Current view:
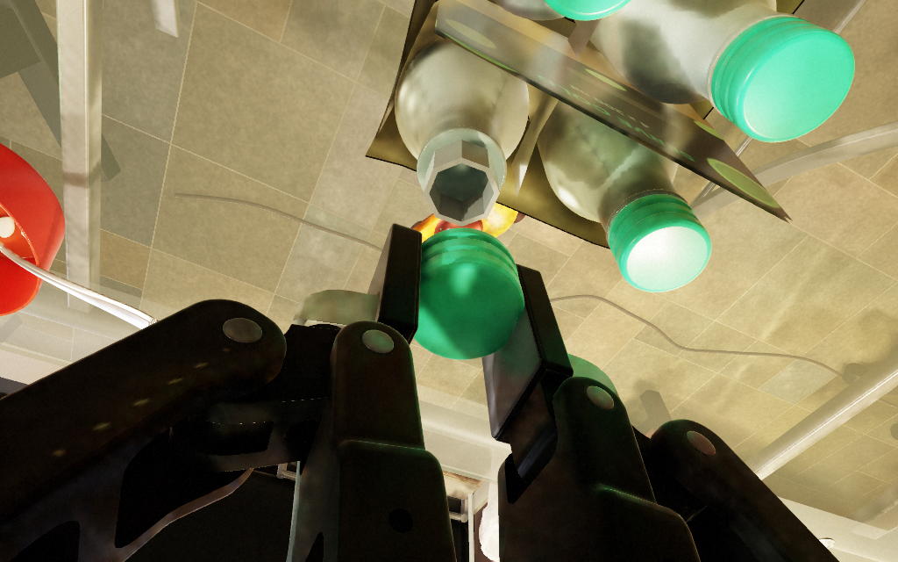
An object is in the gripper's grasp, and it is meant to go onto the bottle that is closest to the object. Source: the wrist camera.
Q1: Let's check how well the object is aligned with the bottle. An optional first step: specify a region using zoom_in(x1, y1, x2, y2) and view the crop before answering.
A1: zoom_in(300, 60, 600, 360)
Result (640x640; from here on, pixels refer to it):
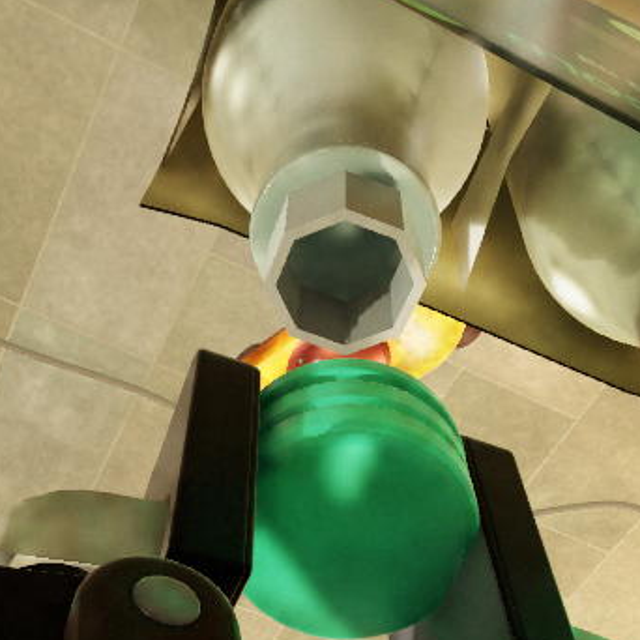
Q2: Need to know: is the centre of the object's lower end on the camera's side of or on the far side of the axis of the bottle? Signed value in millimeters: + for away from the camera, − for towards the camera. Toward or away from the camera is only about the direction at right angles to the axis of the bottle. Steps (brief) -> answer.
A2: Leading end at (344, 463), bottle at (344, 284)
Gap along the axis ≈ 27.8 mm
Pushed straight on, it lands at (344, 333)
Its miss has a component of 49.0 px away from the camera
Scale that way ≈ 7.0 px/mm
Offset = 49.0 / 7.0 = 7.0 mm
=> 7.0
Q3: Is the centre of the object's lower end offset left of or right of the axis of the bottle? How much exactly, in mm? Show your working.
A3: Leading end at (344, 463), bottle at (344, 284)
Gap along the axis ≈ 27.8 mm
Pushed straight on, it lands at (344, 333)
Its miss has a component of 0.2 px right
Scale that way ≈ 7.91 px/mm
Offset = 0.2 / 7.91 = 0.0 mm
=> 0.0 mm
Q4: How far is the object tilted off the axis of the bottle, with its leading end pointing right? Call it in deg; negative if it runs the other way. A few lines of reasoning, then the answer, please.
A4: Leading end at (344, 463)
10 mm back along its center line: (348, 513)
If it were straight, that would be at (344, 522)
The difference has a component of 4.1 px right
At about 9.94 px/mm, that's 4.1 / 9.94 = 0.4 mm
Its back end leans asin(0.4 / 10) = 2° that way, so its leading end points left
=> -2
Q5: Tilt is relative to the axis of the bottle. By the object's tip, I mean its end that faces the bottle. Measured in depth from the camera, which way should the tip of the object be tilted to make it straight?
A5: Toward the camera
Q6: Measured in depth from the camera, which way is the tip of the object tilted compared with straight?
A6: Away from the camera
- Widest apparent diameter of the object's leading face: 235 px
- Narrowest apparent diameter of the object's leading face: 203 px
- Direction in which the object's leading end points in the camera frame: [-0.02, -0.51, 0.86]
